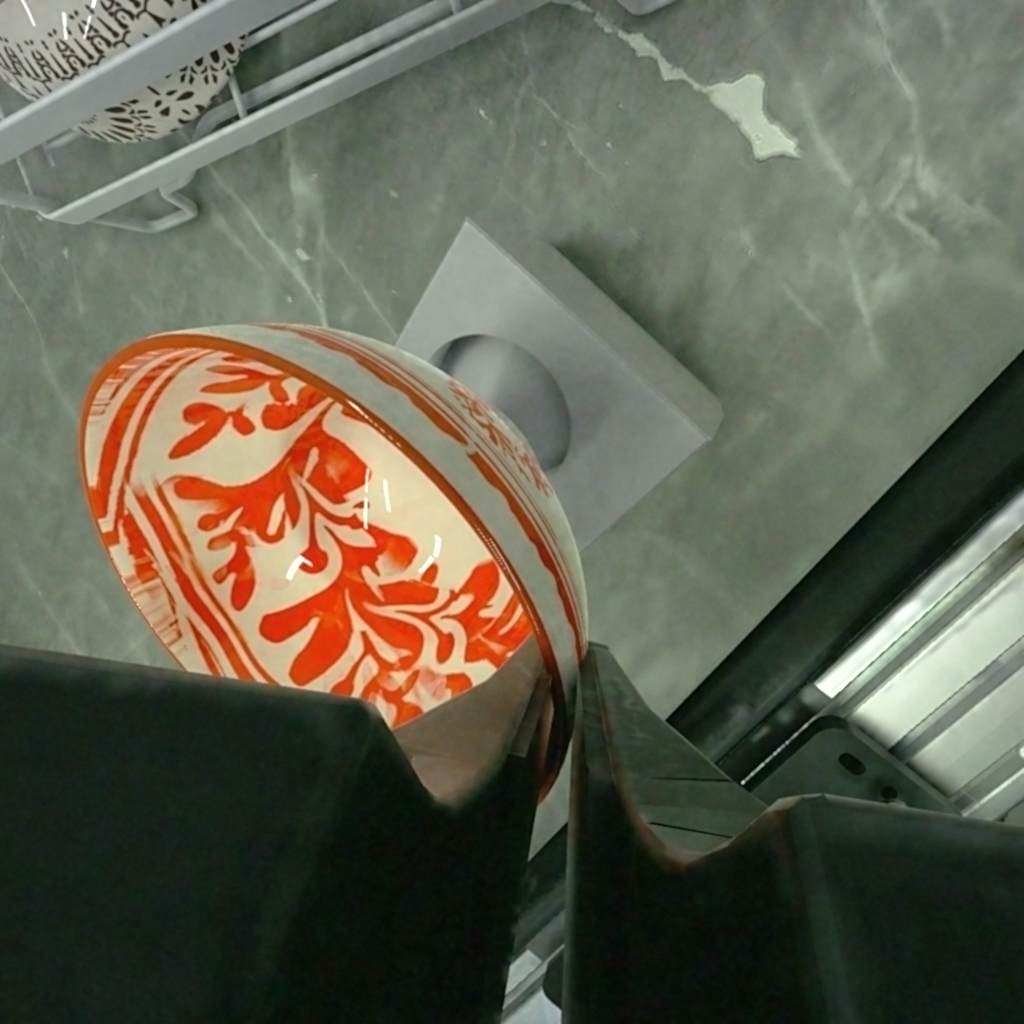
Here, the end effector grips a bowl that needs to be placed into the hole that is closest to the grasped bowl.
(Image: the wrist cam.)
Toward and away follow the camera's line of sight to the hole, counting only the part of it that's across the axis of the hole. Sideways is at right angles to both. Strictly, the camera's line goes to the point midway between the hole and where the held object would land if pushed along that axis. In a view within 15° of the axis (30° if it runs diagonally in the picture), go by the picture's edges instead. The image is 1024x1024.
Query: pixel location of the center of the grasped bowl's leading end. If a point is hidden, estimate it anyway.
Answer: (464, 472)
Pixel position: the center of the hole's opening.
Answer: (491, 417)
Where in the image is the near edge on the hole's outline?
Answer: (545, 366)
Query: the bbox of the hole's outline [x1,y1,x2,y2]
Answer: [418, 334, 570, 491]
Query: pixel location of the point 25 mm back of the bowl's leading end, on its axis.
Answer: (409, 521)
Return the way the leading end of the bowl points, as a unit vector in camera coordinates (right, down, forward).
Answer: [0.47, -0.51, 0.73]
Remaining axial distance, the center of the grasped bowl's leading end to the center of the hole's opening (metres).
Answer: 0.0418 m
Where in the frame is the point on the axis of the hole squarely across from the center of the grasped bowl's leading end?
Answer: (422, 478)
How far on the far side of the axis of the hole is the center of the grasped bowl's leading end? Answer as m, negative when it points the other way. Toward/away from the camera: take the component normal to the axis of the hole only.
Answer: -0.0125
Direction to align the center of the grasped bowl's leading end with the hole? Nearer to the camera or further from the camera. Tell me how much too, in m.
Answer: further, 0.0125 m
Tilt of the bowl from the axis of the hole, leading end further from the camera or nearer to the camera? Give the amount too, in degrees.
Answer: nearer, 3°
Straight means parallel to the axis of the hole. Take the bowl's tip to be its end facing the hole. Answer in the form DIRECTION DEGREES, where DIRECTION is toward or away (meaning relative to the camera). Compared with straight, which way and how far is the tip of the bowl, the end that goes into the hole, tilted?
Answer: toward 3
